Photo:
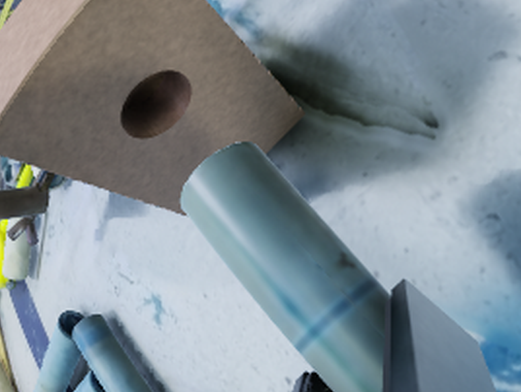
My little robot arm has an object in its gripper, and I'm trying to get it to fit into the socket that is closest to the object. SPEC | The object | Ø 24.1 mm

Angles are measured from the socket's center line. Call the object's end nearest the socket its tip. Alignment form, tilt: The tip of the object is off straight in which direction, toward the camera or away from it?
The tip is off straight by 6° toward the camera.
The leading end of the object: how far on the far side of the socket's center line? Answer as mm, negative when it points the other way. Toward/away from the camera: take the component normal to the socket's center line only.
-8.7
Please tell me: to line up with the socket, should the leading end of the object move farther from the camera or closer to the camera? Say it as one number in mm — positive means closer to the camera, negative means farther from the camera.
-8.7
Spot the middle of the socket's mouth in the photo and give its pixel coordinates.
[157, 105]
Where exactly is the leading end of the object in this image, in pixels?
[219, 177]
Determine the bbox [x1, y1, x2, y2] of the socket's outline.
[120, 70, 191, 138]
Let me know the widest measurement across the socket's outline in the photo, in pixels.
82
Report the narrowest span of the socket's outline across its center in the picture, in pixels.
54
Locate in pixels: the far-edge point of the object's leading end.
[232, 192]
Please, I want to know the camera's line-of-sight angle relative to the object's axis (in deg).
63
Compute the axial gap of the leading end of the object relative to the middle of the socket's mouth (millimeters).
42.2
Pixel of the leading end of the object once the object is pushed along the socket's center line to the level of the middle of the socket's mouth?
[145, 89]
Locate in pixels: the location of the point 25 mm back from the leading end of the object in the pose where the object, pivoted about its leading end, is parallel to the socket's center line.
[281, 247]
